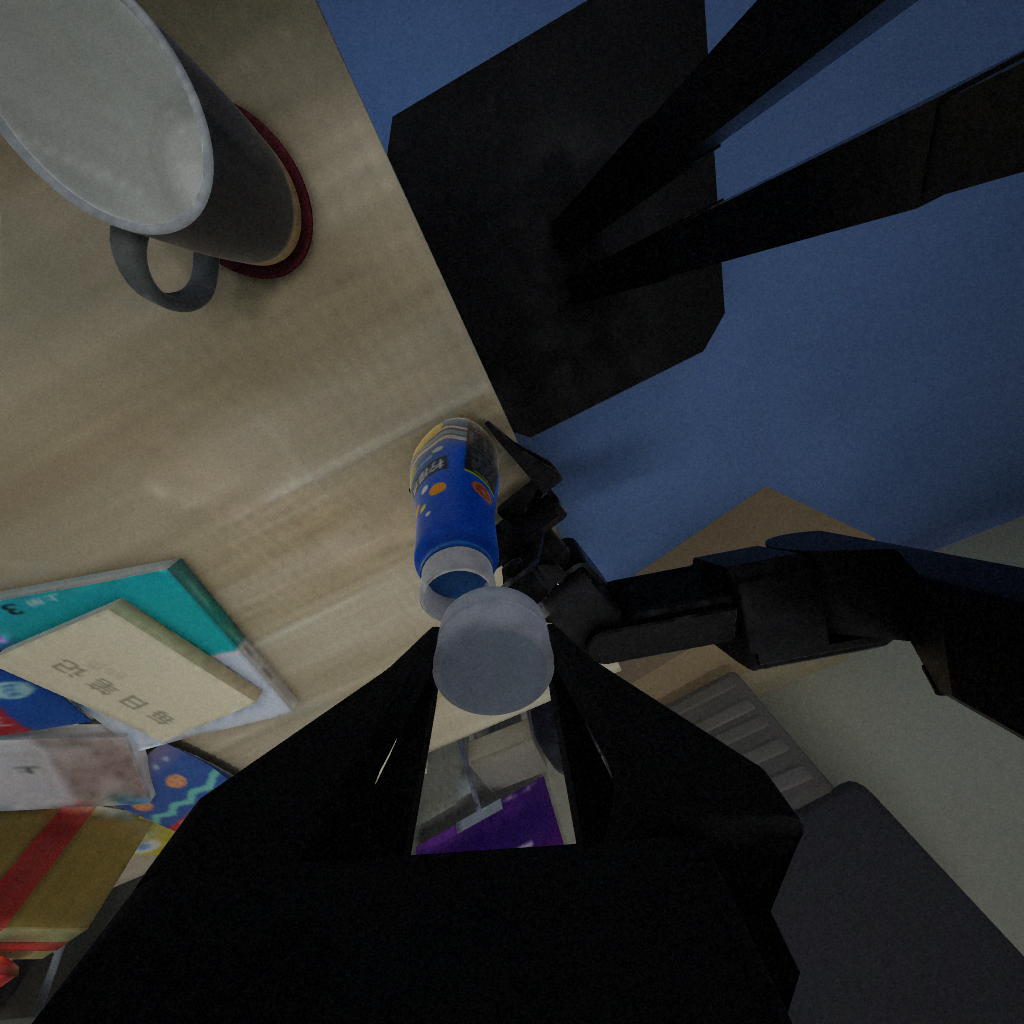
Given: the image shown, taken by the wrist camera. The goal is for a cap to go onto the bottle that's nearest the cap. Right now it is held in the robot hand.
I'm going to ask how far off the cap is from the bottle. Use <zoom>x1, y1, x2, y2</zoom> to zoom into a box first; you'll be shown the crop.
<zoom>350, 480, 610, 740</zoom>
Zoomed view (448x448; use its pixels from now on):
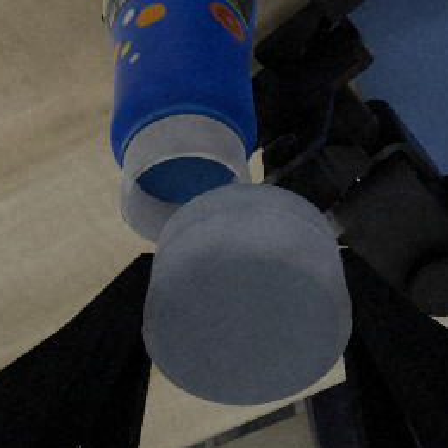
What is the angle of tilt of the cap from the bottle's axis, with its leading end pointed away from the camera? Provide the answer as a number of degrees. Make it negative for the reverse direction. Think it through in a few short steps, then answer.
Leading end at [247, 260]
20 mm back along its center line: [248, 332]
If it were straight, that would be at [259, 343]
The difference has a component of 10.8 px toward the camera
At about 3.24 px/mm, that's 10.8 / 3.24 = 3.3 mm
Its back end leans asin(3.3 / 20) = 9° that way, so its leading end points away from the camera
Final answer: 9
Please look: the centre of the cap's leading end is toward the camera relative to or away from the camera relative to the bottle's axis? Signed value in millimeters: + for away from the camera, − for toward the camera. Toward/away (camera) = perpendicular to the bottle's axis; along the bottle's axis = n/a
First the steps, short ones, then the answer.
Leading end at [247, 260], bottle at [186, 201]
Gap along the axis ≈ 24.2 mm
Pushed straight on, it lands at [237, 186]
Its miss has a component of 9.2 px toward the camera
Scale that way ≈ 2.86 px/mm
Offset = 9.2 / 2.86 = 3.2 mm
Final answer: -3.2
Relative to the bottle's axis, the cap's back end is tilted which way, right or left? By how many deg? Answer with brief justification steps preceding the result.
Leading end at [247, 260]
20 mm back along its center line: [248, 332]
If it were straight, that would be at [259, 343]
The difference has a component of 10.4 px left
At about 5.24 px/mm, that's 10.4 / 5.24 = 2.0 mm
Its back end leans asin(2.0 / 20) = 6° that way, so its leading end points right
Final answer: left, 6 deg
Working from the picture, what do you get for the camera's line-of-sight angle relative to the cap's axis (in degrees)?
40 deg
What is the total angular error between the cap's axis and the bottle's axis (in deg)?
11 deg
